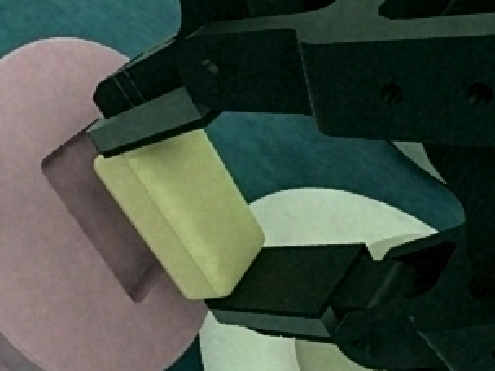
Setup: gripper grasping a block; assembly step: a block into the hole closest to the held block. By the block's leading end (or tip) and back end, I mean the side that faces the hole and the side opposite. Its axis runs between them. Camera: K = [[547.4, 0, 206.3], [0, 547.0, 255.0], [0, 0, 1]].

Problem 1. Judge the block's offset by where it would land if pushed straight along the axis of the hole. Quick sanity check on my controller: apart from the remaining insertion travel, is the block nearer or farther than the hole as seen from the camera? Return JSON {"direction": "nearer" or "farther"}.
{"direction": "farther"}

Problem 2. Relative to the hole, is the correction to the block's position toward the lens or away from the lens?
Toward the lens

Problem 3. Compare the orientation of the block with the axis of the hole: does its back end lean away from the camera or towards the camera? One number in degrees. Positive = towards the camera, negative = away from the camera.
4

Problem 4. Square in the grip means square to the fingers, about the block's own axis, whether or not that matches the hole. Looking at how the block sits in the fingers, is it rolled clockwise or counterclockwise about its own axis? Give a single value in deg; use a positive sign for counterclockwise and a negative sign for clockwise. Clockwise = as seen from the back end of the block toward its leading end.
0

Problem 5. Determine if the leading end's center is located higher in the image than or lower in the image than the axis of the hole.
Lower

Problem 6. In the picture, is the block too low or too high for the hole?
It's too low in the picture.

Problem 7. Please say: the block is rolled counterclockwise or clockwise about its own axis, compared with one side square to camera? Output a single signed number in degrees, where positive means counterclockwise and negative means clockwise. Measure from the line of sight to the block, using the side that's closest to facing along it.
26

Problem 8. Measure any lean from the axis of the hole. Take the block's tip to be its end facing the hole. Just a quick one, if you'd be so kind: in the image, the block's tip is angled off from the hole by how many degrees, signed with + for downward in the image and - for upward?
+2°

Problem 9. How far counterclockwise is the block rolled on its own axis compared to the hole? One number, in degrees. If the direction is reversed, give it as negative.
0

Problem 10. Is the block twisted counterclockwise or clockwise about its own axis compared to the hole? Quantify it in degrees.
0°
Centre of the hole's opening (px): [119, 211]
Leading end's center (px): [165, 210]
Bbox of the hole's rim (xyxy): [36, 111, 183, 309]
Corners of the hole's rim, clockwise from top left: [36, 165], [101, 111], [183, 247], [138, 309]
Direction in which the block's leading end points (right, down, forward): [-0.73, 0.13, 0.67]
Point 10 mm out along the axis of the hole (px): [147, 205]

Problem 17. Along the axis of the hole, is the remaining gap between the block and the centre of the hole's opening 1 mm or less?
No
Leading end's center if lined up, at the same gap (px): [160, 202]
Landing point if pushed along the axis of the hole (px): [124, 219]
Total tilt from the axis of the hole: 5°
